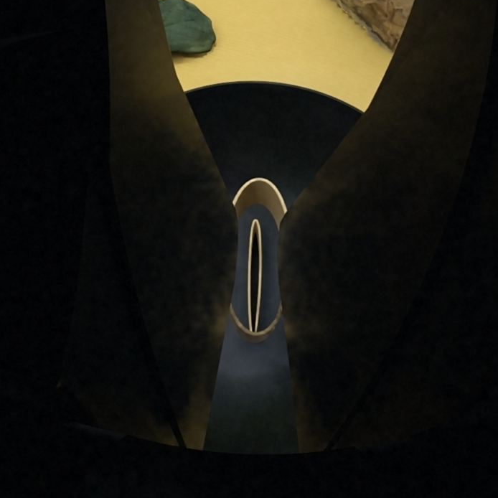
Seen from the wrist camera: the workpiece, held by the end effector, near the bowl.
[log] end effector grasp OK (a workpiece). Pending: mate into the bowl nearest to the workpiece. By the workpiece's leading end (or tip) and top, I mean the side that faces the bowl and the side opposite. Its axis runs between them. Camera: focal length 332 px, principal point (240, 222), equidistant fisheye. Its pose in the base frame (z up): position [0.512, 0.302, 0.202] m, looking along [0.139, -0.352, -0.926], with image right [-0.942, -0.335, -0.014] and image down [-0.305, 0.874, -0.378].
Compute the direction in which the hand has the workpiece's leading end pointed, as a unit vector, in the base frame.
[-0.02, 0.10, -0.99]

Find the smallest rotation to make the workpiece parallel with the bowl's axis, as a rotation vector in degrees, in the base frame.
[-6, -1, 0]

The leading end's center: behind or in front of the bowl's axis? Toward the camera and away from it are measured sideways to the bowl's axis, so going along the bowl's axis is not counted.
in front

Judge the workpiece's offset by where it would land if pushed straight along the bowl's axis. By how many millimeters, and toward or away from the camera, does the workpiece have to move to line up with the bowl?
7.0 mm away from the camera.

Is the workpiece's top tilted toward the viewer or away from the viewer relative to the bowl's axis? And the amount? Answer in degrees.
away, 6°

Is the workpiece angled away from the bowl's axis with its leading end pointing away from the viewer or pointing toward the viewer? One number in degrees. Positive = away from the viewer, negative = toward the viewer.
-6

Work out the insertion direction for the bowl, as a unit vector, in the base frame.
[0.00, 0.00, -1.00]

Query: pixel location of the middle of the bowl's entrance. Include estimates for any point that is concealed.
(258, 250)

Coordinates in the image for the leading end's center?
(255, 267)

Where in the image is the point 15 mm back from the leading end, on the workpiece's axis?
(257, 249)

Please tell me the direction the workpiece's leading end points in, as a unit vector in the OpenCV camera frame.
[0.00, 0.47, 0.88]

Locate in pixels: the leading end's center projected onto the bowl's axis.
(258, 247)

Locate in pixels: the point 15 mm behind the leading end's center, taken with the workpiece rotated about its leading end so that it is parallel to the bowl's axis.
(257, 254)

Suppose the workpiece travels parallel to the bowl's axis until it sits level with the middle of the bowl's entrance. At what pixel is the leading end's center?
(255, 269)
